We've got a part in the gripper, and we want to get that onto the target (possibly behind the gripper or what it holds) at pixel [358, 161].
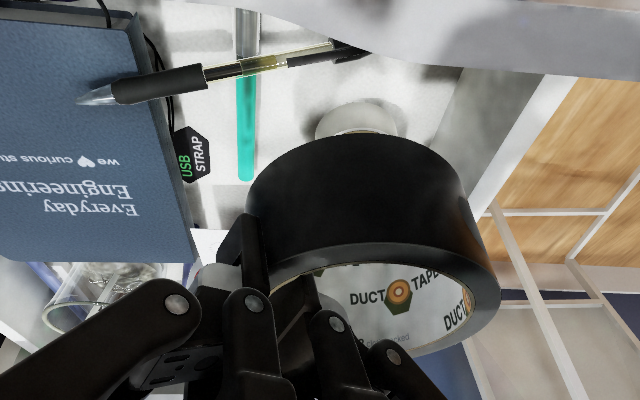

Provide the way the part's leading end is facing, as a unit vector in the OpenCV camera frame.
[-0.01, -0.76, 0.65]
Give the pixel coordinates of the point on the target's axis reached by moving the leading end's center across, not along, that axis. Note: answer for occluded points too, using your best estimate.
[366, 232]
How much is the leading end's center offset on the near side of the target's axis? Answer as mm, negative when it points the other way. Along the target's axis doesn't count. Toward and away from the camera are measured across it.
14.4
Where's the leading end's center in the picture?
[353, 216]
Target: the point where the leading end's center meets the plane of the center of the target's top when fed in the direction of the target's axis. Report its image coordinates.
[346, 143]
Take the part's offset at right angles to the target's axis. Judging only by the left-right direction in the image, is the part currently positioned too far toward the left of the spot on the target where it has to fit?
Yes
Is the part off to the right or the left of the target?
It's off to the left.
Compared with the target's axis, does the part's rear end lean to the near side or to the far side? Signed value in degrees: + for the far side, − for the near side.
-2
